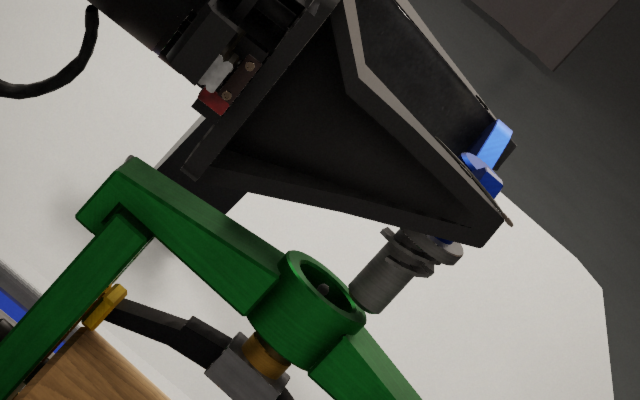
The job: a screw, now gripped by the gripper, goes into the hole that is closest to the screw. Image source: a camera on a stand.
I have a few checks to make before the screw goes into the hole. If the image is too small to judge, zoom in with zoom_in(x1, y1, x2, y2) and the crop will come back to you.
zoom_in(250, 180, 470, 400)
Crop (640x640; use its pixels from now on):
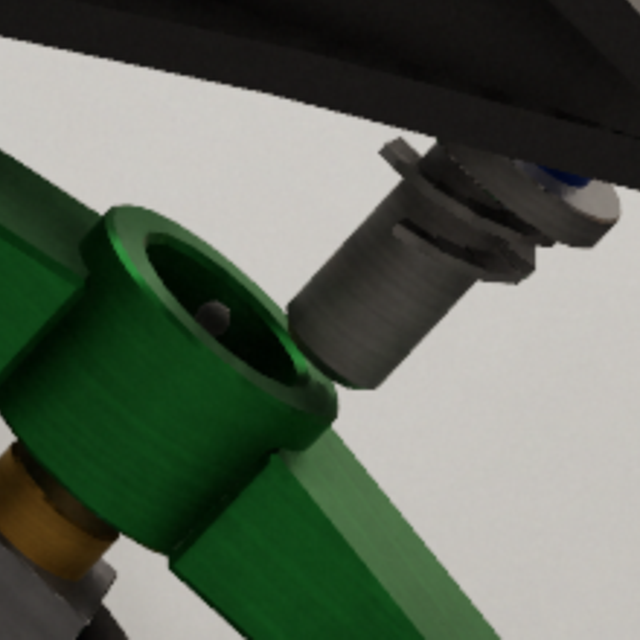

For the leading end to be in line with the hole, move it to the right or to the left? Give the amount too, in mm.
Left, 9.9 mm

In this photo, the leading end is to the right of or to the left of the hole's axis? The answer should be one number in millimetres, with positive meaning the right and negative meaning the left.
9.9

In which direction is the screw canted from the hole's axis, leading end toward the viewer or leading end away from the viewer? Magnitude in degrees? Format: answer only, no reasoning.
Away, 2 deg

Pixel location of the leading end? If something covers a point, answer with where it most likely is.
[323, 356]

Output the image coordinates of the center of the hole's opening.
[226, 310]

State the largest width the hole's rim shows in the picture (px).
205 px

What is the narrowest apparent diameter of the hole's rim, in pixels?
56 px

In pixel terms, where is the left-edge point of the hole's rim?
[150, 238]

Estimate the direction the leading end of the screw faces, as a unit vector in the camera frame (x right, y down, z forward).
[-0.64, 0.71, 0.28]

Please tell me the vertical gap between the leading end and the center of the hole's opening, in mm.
2.9 mm

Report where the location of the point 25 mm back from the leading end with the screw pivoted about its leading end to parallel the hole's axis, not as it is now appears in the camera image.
[494, 173]

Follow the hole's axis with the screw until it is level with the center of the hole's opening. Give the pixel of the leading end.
[303, 377]

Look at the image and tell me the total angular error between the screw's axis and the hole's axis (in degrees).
2 deg
